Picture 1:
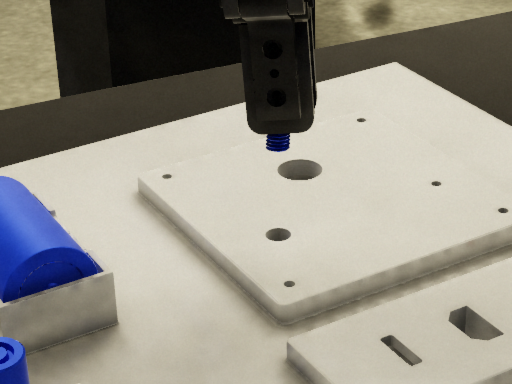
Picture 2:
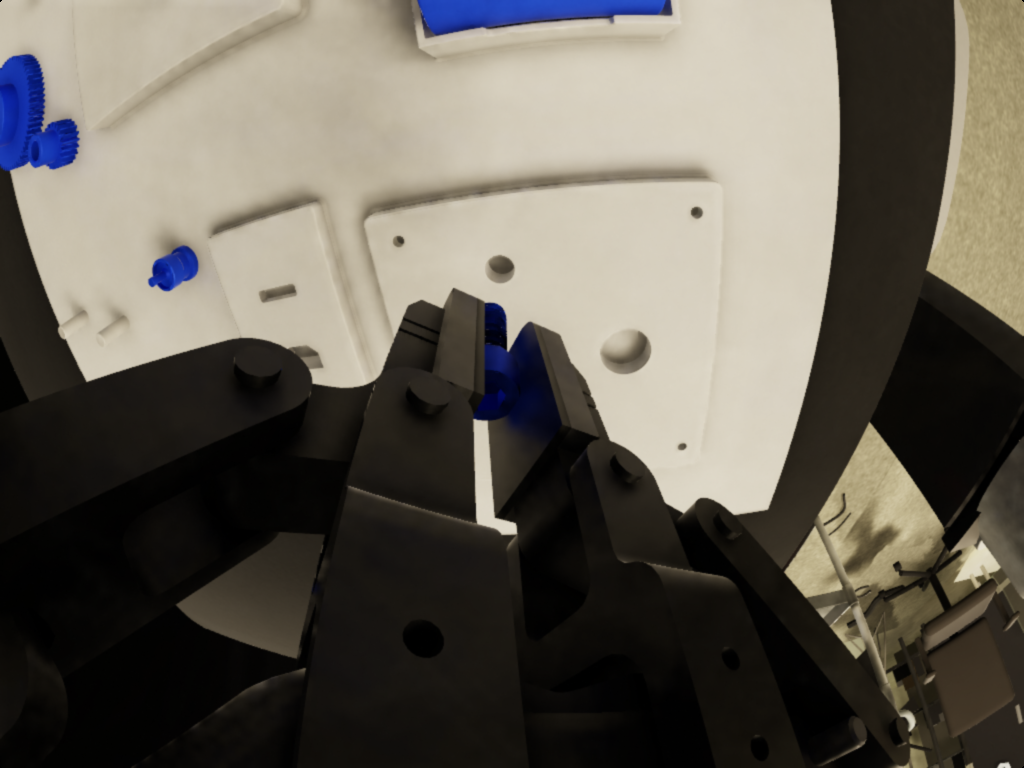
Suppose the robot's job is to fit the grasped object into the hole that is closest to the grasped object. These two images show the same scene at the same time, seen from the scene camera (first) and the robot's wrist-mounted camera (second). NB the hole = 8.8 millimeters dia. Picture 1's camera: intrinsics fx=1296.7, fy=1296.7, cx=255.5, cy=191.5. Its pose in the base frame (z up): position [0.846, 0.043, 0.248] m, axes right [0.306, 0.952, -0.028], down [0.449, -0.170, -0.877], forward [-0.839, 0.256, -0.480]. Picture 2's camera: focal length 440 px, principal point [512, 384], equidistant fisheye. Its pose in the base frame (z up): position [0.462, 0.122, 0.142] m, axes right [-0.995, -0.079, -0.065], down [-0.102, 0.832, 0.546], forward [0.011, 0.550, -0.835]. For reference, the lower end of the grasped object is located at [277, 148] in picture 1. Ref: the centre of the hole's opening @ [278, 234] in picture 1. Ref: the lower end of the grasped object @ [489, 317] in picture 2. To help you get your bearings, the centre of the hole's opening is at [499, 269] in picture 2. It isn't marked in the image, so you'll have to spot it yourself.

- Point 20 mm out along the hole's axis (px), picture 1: [277, 184]
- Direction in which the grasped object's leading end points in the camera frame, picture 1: [-0.04, 0.93, 0.37]
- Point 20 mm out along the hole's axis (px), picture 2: [492, 293]
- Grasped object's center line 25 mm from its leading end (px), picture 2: [486, 385]
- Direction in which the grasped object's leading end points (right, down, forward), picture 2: [-0.02, -0.63, 0.77]
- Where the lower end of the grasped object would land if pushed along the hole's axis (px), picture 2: [501, 271]
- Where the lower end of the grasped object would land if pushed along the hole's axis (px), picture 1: [279, 233]
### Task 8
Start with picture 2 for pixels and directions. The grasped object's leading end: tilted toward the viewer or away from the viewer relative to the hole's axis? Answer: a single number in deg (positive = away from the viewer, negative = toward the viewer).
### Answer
-5
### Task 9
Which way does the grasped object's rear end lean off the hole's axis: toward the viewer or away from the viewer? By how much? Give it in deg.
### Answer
Away, 5 degrees
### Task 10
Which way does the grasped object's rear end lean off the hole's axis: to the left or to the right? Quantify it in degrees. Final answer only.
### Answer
Right, 6 degrees
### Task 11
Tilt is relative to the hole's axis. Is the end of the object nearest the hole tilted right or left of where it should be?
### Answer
left
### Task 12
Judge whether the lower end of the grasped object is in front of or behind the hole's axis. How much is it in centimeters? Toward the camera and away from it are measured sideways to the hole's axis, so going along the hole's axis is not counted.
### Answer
Behind, 0.06 cm
